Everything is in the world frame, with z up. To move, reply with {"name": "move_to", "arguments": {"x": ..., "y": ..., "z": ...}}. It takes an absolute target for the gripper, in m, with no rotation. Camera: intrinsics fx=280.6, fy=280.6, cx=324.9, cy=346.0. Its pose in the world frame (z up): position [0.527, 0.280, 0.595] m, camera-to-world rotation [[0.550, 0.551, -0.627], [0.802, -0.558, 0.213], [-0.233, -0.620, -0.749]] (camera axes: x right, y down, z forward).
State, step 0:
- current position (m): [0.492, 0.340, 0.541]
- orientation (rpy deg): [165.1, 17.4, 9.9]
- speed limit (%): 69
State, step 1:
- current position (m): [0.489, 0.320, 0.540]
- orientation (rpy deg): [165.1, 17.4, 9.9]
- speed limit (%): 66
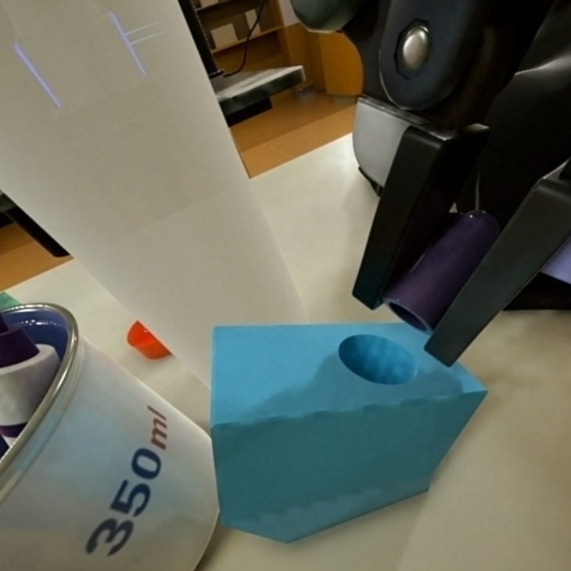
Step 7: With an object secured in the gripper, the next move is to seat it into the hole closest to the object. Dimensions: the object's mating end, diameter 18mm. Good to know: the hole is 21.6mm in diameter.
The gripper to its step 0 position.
{"name": "move_to", "arguments": {"x": 0.492, "y": 0.340, "z": 0.541}}
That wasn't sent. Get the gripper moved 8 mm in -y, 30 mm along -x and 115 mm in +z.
{"name": "move_to", "arguments": {"x": 0.459, "y": 0.312, "z": 0.655}}
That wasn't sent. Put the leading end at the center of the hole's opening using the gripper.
{"name": "move_to", "arguments": {"x": 0.487, "y": 0.311, "z": 0.530}}
